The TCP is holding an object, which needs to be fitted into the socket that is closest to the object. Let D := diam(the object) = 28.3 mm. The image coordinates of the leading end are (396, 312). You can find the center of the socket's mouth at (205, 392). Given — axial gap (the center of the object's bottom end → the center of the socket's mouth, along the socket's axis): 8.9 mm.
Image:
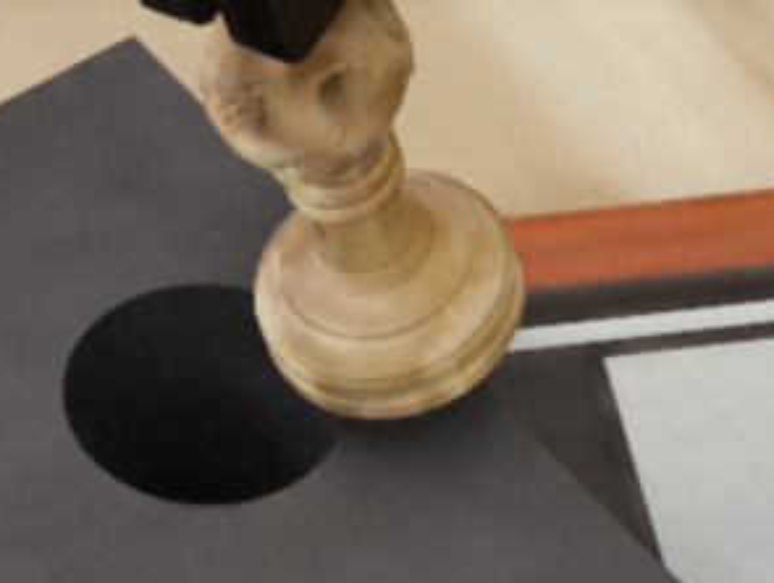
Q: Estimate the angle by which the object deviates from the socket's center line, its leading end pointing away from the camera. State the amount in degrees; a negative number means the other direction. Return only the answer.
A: 6.7
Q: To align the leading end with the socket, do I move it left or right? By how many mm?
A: 19.8 mm left
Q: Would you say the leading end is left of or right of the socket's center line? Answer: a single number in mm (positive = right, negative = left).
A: 19.8
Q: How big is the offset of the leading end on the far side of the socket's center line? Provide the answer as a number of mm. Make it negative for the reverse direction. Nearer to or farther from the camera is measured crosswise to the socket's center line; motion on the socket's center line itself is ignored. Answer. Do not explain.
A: 5.8
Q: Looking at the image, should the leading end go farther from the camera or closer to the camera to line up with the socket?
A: Closer
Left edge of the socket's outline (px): (62, 382)
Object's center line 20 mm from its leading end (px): (356, 204)
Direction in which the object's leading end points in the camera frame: [0.20, 0.50, 0.84]
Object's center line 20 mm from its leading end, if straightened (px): (408, 186)
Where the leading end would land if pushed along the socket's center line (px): (391, 365)
